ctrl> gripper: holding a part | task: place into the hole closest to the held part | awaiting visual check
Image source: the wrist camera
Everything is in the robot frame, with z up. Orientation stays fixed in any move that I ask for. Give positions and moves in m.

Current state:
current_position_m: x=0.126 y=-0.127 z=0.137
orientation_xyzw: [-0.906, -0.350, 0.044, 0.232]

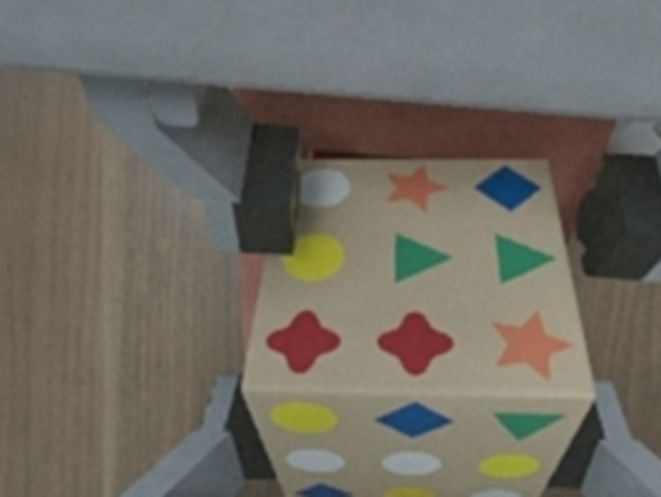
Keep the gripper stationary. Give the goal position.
x=0.126 y=-0.127 z=0.137
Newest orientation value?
[-0.906, -0.350, 0.044, 0.232]
